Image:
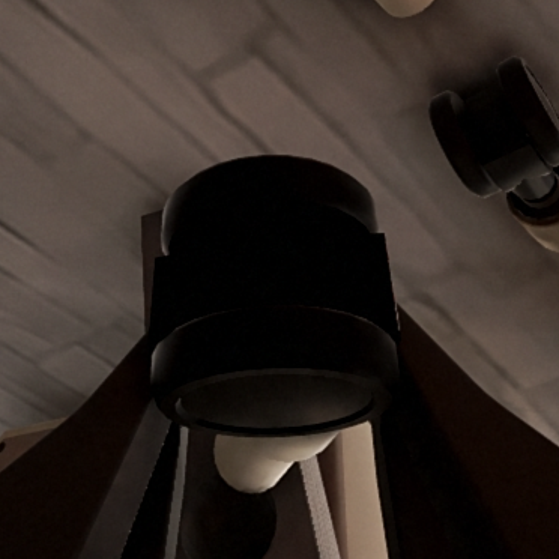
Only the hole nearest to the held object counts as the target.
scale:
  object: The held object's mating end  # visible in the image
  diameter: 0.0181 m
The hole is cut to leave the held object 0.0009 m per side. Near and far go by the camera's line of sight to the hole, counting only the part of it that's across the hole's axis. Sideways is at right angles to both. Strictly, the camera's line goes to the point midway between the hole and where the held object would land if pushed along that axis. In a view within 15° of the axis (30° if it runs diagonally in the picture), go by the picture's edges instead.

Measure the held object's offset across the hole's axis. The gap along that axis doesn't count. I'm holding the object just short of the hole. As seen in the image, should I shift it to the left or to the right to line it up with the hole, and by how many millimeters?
To the left, 10.3 mm
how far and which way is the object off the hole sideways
10.3 mm right
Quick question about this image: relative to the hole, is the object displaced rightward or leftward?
It's displaced rightward.
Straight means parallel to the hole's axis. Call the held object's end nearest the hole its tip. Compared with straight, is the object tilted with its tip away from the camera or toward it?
It's tilted with its tip away from the camera.
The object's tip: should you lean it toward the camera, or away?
toward
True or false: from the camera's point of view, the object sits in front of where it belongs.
False
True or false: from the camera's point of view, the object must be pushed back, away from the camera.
False
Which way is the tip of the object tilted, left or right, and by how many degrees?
Left, 12 degrees
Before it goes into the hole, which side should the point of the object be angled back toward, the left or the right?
It should be angled back toward the right.
